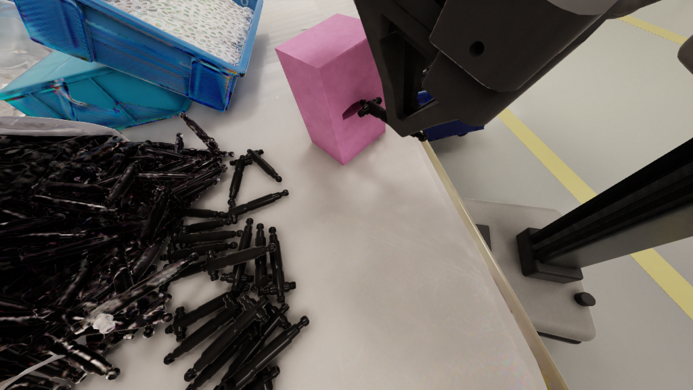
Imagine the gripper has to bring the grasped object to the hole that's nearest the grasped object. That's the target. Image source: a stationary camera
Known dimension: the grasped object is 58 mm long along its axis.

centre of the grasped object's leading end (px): (361, 102)
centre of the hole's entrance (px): (353, 109)
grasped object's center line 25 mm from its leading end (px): (386, 116)
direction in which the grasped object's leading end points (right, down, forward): [-0.67, -0.59, 0.45]
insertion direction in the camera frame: [-0.67, -0.57, 0.47]
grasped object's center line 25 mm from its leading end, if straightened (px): (386, 115)
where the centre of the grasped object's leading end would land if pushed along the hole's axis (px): (358, 100)
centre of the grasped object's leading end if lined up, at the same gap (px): (355, 111)

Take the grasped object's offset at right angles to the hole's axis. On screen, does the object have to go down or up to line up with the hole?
Down

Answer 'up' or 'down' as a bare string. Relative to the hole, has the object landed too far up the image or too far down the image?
up

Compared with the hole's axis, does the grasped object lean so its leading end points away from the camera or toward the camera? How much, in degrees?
1° toward

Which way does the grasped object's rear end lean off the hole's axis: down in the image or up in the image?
down

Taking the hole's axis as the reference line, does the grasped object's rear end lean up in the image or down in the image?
down
